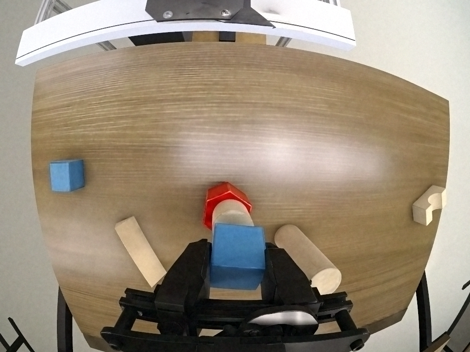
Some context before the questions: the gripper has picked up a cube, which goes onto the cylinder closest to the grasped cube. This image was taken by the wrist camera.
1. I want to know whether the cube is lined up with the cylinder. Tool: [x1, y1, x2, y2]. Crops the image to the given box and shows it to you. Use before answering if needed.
[170, 190, 300, 320]
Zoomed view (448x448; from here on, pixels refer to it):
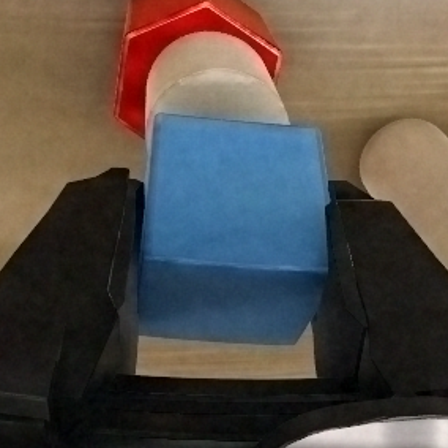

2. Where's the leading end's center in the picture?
(226, 167)

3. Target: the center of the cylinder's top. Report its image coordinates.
(218, 138)

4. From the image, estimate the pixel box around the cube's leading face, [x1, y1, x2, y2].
[141, 108, 323, 215]

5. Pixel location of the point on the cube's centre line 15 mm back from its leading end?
(226, 237)

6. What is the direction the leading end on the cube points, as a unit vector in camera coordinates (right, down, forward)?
[0.00, -0.58, 0.81]

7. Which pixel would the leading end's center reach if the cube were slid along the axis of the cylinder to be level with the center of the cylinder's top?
(220, 136)

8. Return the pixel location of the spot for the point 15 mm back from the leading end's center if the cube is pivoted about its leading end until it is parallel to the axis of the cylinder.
(234, 207)

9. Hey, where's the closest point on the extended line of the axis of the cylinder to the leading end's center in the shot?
(223, 169)

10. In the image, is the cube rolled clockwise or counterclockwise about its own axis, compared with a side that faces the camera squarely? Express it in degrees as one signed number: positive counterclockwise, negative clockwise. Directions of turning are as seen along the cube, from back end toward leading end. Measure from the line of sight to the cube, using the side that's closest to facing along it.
-9

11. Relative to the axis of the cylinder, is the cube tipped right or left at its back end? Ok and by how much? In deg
Left, 9 degrees

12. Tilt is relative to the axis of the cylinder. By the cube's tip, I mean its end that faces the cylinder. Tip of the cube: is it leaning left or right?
Right.

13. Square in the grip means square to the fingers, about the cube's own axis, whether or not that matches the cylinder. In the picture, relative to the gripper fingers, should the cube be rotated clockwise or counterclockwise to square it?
It should be rotated counterclockwise.

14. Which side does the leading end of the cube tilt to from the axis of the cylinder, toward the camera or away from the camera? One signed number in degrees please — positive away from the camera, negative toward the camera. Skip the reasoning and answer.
-26

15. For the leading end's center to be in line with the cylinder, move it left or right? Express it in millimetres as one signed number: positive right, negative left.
-0.6

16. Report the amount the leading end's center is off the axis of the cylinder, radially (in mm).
0.7 mm
